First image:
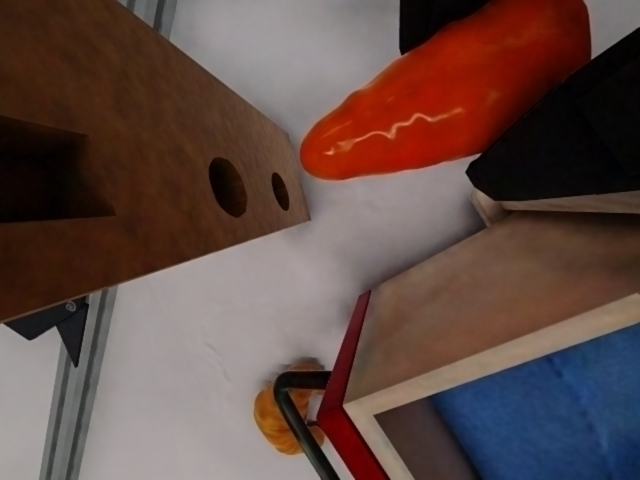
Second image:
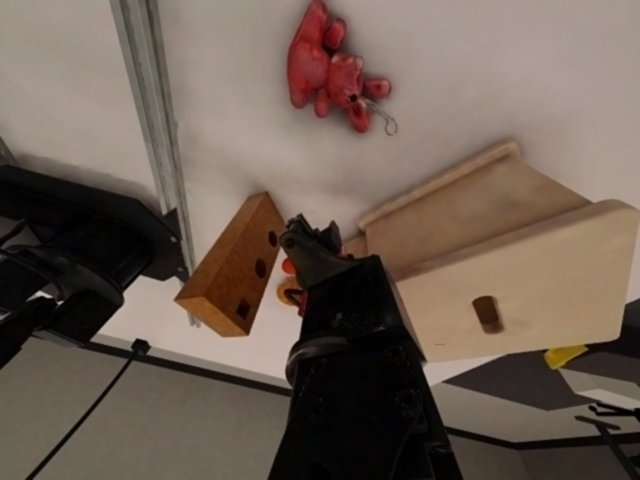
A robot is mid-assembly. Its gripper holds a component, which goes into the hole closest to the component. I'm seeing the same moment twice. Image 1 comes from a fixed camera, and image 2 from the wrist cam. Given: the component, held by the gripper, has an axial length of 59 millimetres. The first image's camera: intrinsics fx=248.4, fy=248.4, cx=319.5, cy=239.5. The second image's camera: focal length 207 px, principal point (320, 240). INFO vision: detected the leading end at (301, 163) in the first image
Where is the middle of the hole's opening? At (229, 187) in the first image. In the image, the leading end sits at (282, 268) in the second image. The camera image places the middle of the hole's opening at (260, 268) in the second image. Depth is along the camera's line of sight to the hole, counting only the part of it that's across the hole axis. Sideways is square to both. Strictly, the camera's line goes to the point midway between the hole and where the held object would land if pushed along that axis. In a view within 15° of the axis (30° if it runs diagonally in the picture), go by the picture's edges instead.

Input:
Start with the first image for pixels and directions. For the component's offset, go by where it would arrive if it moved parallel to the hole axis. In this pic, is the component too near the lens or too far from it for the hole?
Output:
Too near
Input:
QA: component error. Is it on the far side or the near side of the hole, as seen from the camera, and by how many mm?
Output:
Near side, 4.1 mm
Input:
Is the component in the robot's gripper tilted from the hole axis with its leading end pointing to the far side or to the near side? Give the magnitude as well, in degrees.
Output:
near side, 7.5 degrees
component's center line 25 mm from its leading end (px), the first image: (392, 125)
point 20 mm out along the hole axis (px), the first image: (289, 167)
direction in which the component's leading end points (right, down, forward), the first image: [-0.93, 0.35, 0.14]
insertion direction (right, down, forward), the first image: [-0.94, 0.23, 0.24]
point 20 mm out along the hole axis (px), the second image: (279, 265)
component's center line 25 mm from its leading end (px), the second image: (306, 260)
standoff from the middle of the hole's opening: 24.7 mm
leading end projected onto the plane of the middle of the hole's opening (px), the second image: (259, 271)
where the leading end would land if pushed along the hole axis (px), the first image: (222, 189)
